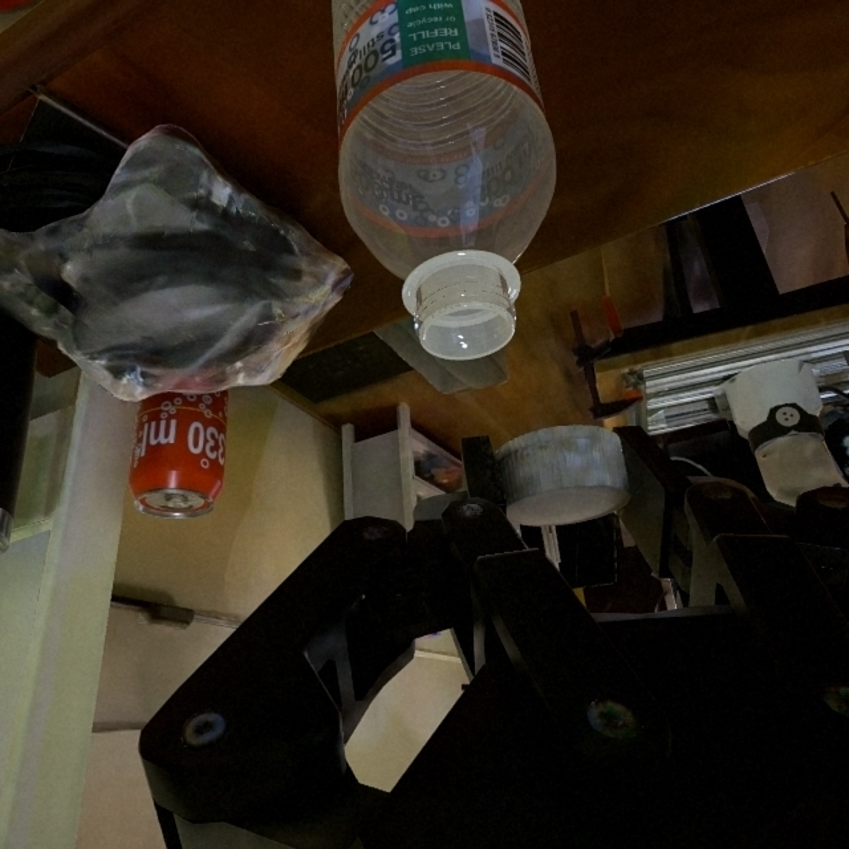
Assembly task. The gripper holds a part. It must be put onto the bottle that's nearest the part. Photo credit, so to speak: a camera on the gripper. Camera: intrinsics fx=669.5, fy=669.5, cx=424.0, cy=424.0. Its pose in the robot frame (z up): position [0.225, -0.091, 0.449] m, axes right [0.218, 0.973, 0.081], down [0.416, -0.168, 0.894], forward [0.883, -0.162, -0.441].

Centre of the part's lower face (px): (555, 450)
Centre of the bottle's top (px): (467, 335)
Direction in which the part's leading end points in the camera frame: [-0.08, -0.90, 0.43]
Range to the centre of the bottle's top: 17.7 cm
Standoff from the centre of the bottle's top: 34 mm
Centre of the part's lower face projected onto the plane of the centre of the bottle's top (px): (534, 333)
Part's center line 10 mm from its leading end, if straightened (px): (562, 489)

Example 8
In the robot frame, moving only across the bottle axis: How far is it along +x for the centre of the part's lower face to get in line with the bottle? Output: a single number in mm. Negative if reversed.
-5

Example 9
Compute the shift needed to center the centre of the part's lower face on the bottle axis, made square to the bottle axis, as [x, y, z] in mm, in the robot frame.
[-5.5, -17.2, 0.0]

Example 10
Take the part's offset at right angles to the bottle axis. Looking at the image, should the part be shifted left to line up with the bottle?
Yes

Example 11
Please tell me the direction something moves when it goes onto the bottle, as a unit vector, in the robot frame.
[0.00, 0.00, -1.00]

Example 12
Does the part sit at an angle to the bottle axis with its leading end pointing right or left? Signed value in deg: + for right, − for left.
0.2

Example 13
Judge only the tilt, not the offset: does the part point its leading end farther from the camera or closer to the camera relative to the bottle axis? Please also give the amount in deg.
0.7° closer

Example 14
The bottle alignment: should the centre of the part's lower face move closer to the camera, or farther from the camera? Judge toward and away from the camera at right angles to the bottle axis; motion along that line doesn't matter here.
Closer

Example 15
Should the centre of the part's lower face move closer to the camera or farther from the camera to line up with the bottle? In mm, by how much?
5 mm closer
